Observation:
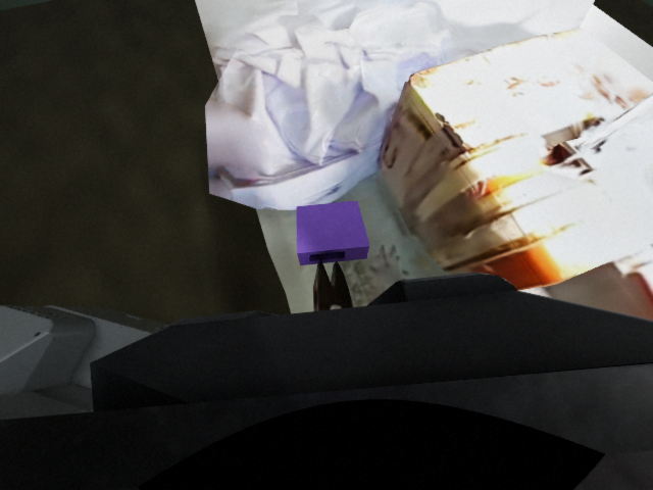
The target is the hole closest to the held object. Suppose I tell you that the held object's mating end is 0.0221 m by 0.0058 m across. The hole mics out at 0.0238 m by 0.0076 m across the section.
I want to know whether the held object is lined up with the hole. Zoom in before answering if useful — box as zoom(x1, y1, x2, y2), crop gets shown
zoom(290, 220, 400, 330)
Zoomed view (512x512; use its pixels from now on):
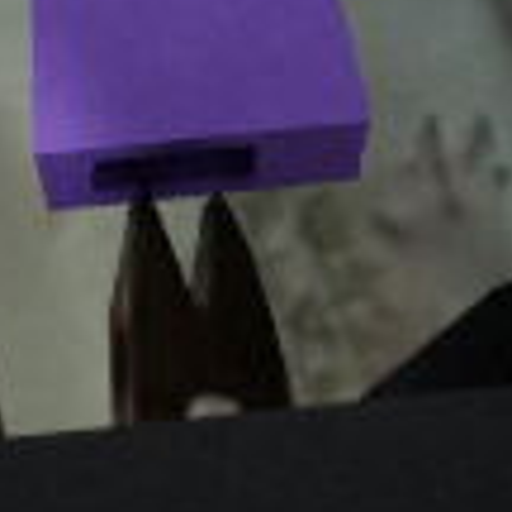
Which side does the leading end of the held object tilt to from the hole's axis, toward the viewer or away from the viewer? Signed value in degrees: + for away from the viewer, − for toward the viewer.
0.2
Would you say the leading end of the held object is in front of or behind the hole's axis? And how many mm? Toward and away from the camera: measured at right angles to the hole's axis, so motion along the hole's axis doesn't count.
behind, 0.4 mm
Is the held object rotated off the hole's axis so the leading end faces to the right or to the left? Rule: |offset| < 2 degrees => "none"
none
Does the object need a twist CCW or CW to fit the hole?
It needs a 24.3° twist CCW.
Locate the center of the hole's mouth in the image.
x=173, y=168
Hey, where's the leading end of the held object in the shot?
x=175, y=192
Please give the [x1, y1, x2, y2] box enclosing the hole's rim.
[87, 144, 257, 192]
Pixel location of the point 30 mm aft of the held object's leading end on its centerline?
x=200, y=398
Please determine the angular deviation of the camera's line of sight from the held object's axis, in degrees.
56.4 degrees
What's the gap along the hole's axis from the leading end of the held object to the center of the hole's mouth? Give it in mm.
3.7 mm
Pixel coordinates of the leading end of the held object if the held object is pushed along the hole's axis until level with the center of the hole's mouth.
x=172, y=170
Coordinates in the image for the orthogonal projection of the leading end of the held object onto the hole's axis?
x=176, y=190
